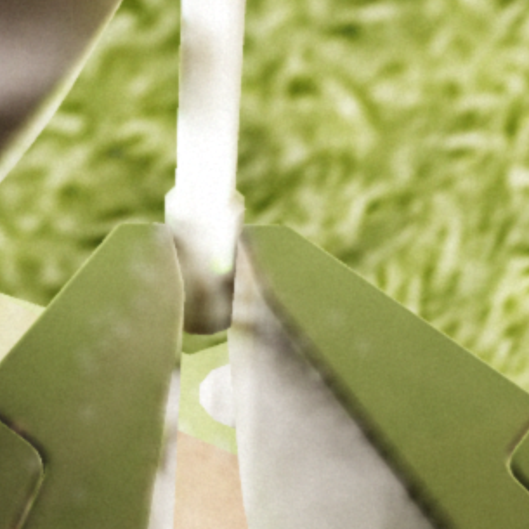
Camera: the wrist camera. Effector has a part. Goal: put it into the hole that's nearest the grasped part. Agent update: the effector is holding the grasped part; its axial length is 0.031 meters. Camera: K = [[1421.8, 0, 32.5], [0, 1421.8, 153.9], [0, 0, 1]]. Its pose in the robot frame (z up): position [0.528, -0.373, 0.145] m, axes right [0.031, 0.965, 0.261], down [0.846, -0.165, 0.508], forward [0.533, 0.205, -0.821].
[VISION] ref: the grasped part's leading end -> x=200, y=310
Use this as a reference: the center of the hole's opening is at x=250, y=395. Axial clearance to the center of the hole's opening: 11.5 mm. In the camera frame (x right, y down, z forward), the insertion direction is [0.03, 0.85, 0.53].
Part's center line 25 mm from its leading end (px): x=212, y=23
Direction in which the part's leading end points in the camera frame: [0.03, 0.84, 0.54]
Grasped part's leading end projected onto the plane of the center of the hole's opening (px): x=195, y=420
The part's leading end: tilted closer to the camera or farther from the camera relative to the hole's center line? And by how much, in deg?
0 deg
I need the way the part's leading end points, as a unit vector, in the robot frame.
[1.00, 0.00, 0.00]
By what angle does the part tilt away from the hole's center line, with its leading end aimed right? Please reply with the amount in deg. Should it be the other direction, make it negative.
0
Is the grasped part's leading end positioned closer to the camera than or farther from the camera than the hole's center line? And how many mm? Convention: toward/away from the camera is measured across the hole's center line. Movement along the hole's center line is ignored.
Closer, 3.6 mm
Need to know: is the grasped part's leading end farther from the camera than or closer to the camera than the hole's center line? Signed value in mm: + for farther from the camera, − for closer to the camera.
-3.6
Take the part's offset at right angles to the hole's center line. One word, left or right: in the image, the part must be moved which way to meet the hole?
right
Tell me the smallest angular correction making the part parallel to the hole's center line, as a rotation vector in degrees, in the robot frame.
[0, 0, 0]
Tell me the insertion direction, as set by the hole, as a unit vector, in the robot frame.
[1.00, 0.00, 0.00]
